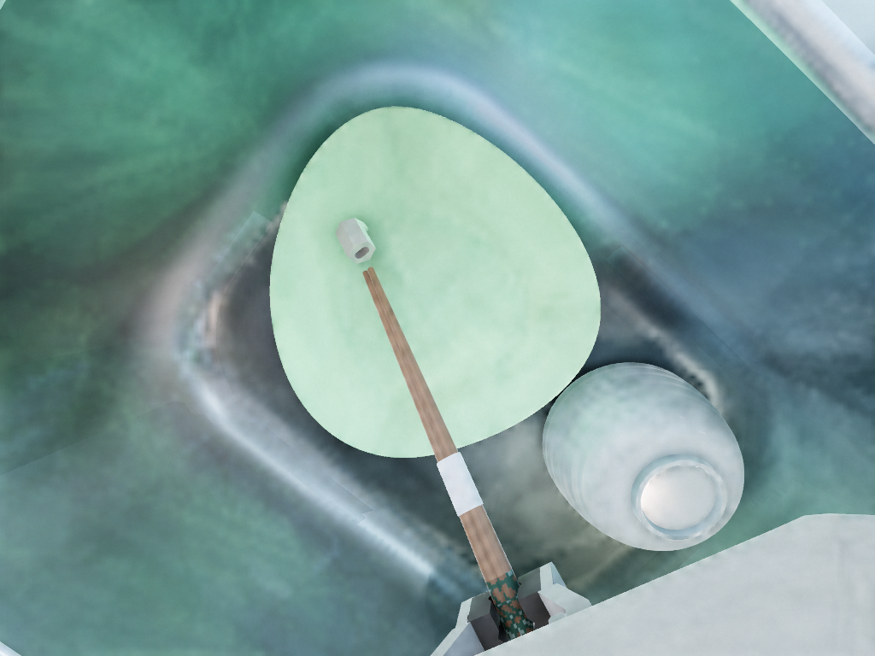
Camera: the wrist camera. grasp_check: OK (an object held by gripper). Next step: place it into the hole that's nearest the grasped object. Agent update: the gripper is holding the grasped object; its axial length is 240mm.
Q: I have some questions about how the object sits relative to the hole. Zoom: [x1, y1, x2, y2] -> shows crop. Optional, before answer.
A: [300, 230, 400, 330]
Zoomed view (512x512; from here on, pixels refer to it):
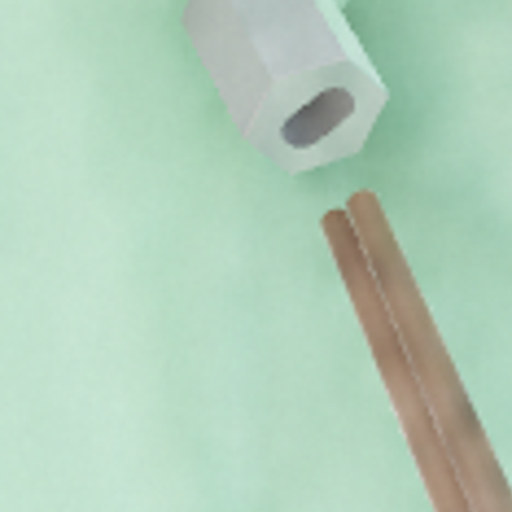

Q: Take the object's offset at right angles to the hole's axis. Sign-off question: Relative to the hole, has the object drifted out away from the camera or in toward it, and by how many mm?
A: In toward the camera, 3.6 mm

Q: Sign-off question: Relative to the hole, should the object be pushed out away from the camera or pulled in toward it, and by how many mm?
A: Out away from the camera, 3.6 mm

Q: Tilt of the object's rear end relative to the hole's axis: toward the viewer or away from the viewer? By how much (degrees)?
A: 0°

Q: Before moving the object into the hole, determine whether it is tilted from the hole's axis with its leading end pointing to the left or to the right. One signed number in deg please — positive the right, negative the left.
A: 4

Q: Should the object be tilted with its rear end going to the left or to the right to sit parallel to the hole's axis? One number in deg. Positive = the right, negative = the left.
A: 4

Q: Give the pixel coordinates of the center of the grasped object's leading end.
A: [347, 208]

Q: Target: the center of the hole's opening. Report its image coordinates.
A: [318, 118]

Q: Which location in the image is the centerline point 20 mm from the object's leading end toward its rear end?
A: [402, 336]

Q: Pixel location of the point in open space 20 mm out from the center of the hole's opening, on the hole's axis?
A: [380, 230]

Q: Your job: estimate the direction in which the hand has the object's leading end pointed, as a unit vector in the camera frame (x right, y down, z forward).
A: [-0.39, -0.79, 0.47]

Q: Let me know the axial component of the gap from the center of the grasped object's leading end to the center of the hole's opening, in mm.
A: 17.8

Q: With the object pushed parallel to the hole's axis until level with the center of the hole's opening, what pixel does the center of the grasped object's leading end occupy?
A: [292, 107]

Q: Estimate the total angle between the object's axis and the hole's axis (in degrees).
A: 4
